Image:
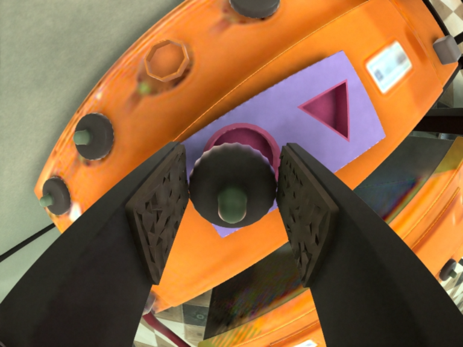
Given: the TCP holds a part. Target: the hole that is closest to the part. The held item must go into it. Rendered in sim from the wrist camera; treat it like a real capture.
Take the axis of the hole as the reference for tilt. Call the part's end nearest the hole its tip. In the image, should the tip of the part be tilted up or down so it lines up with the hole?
down
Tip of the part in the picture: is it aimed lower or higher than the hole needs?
higher
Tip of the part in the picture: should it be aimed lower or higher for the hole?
lower
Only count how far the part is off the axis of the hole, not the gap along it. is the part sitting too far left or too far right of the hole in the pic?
too far left
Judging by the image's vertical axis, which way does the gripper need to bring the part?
Up
